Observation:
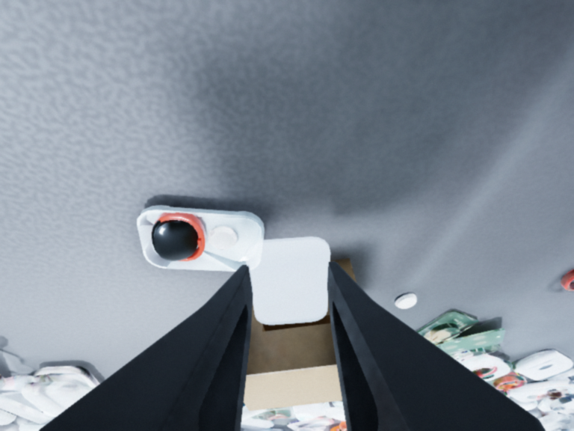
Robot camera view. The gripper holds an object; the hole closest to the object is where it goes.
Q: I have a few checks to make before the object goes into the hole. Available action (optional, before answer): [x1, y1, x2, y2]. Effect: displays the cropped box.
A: [210, 190, 370, 350]
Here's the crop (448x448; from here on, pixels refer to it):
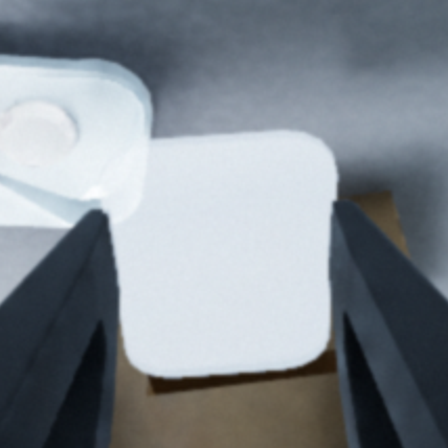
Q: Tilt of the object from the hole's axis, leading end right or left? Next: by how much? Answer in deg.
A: left, 6 deg
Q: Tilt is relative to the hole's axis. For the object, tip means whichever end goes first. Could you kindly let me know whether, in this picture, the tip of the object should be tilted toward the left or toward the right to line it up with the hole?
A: The tip should be tilted toward the right.
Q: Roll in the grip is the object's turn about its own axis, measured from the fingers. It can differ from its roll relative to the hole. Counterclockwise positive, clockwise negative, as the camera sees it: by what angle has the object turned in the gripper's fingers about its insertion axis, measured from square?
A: 3°
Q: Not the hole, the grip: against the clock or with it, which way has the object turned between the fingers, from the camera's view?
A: against
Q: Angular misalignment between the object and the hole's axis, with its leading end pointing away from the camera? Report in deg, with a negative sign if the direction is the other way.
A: -5
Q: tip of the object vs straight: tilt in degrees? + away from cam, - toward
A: -5°
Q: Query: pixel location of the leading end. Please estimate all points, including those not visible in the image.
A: [229, 369]
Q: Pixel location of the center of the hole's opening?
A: [250, 371]
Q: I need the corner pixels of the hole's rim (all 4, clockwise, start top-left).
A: [146, 373], [353, 347], [358, 369], [146, 396]
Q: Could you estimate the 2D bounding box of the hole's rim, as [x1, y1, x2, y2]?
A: [146, 347, 358, 396]
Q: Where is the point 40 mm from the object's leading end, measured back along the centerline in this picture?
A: [218, 180]
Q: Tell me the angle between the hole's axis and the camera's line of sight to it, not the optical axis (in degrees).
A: 30 deg
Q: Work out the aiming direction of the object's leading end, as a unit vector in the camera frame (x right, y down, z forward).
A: [0.04, 0.82, 0.57]
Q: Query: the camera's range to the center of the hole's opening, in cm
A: 14.2 cm
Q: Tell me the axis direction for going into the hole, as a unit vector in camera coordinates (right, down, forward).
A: [0.14, 0.75, 0.64]
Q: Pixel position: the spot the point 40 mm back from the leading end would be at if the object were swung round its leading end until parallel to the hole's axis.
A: [189, 203]
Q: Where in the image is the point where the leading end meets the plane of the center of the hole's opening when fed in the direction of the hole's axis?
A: [230, 374]
